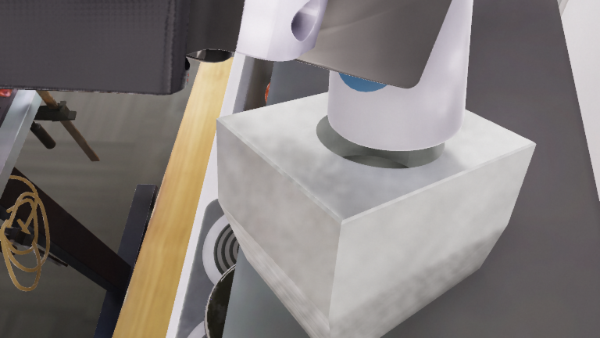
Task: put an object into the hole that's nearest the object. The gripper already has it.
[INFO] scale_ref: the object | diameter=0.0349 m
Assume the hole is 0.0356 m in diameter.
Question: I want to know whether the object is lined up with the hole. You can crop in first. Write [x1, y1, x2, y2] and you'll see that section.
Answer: [260, 30, 560, 330]
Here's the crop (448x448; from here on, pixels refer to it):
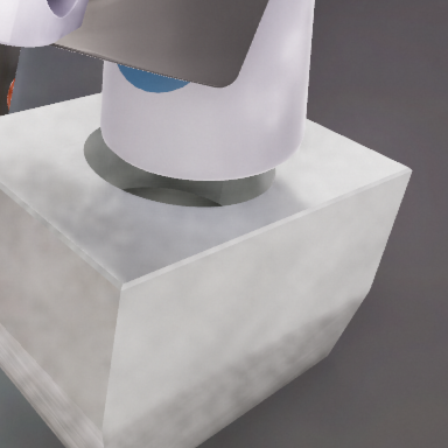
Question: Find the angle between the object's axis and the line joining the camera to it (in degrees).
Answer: 64.4°
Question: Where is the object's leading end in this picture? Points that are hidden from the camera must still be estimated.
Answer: (199, 138)
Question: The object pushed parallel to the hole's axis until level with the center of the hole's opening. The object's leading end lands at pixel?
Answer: (193, 170)
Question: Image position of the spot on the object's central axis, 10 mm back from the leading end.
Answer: (202, 85)
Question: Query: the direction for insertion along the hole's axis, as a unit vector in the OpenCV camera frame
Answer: [-0.06, 0.85, 0.53]
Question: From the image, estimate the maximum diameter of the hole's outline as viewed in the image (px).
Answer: 194 px
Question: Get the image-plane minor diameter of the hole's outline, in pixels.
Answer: 87 px
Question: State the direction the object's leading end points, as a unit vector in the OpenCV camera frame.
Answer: [0.04, 0.86, 0.51]
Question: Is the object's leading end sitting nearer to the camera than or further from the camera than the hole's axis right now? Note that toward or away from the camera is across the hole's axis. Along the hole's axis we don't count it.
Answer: nearer
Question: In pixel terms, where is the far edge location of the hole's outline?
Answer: (186, 118)
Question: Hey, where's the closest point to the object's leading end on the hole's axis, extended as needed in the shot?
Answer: (183, 126)
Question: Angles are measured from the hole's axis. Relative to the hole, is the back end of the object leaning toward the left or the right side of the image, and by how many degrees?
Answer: Toward the left side, 5.9 degrees
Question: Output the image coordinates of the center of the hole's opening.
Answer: (178, 156)
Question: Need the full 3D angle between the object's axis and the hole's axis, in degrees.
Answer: 5.9°
